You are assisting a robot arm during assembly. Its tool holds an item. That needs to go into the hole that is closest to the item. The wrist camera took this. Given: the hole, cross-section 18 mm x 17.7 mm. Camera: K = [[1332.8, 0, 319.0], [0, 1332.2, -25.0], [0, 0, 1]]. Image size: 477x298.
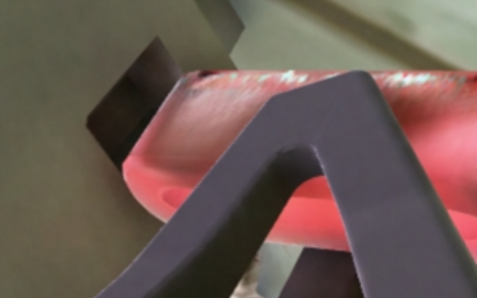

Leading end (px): [159, 152]
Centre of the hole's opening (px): [151, 120]
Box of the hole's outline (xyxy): [82, 34, 213, 206]
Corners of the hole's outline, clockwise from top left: [157, 34], [213, 119], [145, 206], [82, 121]
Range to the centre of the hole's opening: 19.9 cm
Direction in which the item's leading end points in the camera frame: [-0.79, 0.04, 0.61]
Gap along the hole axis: 2.7 mm
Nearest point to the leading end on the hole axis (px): [163, 122]
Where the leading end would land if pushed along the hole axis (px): [147, 149]

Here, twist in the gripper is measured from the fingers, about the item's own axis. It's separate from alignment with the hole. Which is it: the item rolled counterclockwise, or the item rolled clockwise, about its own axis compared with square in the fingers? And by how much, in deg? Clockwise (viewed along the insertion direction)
Counterclockwise, 1.1 degrees

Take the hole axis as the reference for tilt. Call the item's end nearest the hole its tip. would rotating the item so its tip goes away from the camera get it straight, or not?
yes

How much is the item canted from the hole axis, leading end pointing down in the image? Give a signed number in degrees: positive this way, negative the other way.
6.2
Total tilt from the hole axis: 6.9 degrees
